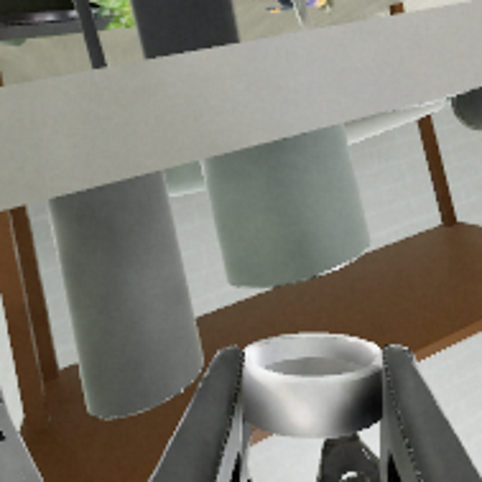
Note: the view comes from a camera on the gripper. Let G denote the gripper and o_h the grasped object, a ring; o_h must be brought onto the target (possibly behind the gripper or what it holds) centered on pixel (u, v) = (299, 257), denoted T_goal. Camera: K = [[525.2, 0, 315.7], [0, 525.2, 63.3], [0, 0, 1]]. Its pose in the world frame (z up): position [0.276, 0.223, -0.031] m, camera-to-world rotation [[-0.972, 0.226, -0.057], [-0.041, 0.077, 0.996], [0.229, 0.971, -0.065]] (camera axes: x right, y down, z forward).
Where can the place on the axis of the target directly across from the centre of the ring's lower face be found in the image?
(322, 357)

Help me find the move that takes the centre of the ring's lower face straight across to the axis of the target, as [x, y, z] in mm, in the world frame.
[-1.6, -2.2, 0.0]

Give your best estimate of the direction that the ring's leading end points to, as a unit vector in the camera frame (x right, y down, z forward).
[0.00, -0.98, 0.22]

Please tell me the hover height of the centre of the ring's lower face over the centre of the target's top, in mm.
17.4

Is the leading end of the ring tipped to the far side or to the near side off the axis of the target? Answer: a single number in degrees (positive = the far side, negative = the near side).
7

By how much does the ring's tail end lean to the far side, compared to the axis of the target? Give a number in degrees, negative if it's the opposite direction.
-7

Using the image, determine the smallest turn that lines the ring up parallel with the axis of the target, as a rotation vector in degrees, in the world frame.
[-8, -14, 0]

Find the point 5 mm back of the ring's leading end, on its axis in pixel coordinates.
(312, 384)

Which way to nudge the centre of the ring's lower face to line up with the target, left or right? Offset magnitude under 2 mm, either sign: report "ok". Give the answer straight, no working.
ok

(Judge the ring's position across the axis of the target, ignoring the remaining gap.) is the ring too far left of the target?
yes

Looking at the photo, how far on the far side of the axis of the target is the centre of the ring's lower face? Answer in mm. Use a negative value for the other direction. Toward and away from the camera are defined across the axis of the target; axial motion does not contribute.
2.3

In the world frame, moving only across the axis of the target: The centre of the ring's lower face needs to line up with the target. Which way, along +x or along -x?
-x

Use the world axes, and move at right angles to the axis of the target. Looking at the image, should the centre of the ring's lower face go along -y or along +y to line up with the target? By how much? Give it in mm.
2.2 mm -y

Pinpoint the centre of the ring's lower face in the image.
(312, 353)

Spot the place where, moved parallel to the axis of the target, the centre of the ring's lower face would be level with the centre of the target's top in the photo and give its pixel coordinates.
(290, 256)

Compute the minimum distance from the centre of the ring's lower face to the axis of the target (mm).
2.7
